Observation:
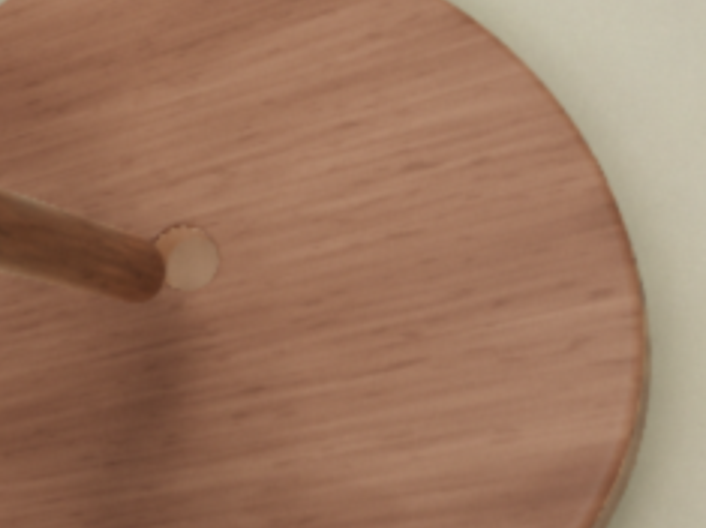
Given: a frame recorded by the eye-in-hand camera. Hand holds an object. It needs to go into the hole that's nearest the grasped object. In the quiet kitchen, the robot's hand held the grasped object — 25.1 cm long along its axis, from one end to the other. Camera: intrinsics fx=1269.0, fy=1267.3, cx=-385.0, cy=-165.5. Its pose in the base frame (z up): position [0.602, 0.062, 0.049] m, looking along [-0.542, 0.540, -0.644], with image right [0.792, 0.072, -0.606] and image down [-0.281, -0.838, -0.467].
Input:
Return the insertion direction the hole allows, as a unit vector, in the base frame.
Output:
[0.00, 0.00, -1.00]
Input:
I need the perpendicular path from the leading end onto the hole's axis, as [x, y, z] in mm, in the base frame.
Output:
[-0.3, 11.0, 0.0]
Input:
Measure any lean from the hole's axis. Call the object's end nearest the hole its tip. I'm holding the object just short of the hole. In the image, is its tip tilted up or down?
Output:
Up
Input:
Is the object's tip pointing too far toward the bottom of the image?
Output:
No
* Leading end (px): (133, 268)
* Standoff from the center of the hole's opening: 35.7 mm
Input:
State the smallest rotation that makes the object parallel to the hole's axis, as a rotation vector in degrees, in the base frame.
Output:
[-7, 4, 0]
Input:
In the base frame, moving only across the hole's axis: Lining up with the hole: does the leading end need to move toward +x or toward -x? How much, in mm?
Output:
0.3 mm -x
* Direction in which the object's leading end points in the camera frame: [0.66, 0.34, 0.67]
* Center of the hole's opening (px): (183, 256)
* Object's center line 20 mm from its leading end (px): (86, 255)
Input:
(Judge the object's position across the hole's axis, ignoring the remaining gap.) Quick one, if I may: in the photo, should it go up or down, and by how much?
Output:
Up, 10.9 mm
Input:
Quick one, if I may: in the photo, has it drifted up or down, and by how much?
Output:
Down, 10.9 mm
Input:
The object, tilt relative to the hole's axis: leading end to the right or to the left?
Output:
Right
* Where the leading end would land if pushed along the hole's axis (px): (194, 313)
